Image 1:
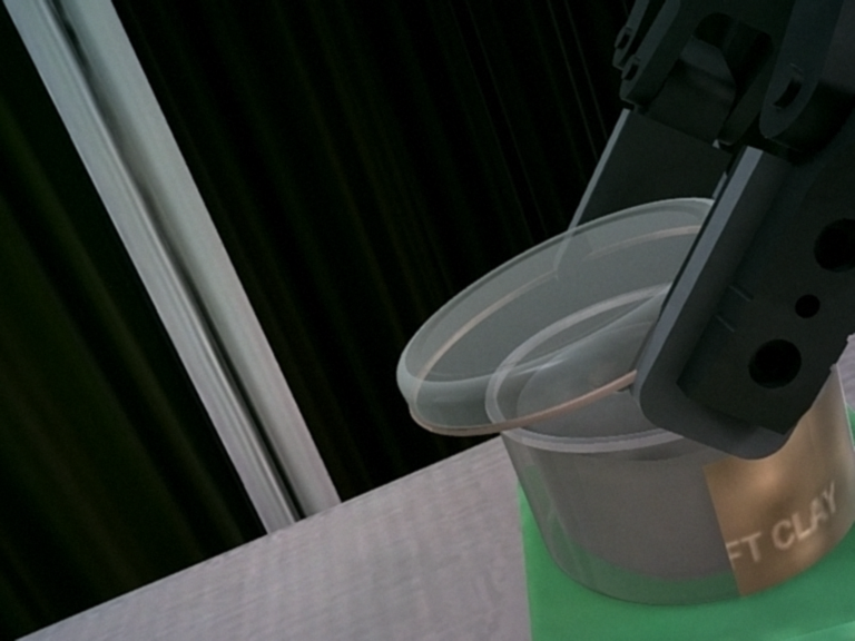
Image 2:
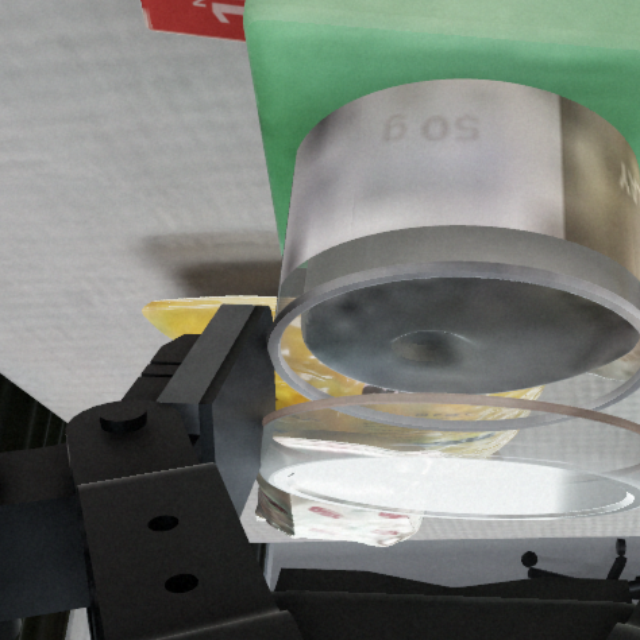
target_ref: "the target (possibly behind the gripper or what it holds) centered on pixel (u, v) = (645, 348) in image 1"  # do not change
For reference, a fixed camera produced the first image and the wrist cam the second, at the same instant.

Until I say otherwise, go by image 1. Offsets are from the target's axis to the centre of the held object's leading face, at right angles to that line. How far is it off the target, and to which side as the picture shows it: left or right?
10.3 mm to the left

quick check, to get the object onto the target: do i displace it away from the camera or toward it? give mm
away from the camera, 1.3 mm

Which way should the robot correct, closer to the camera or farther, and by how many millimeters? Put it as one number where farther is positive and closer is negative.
+1.3 mm

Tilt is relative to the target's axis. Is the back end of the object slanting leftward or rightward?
It slants leftward.

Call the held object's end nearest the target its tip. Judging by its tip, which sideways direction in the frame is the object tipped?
Right

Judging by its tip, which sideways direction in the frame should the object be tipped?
Left
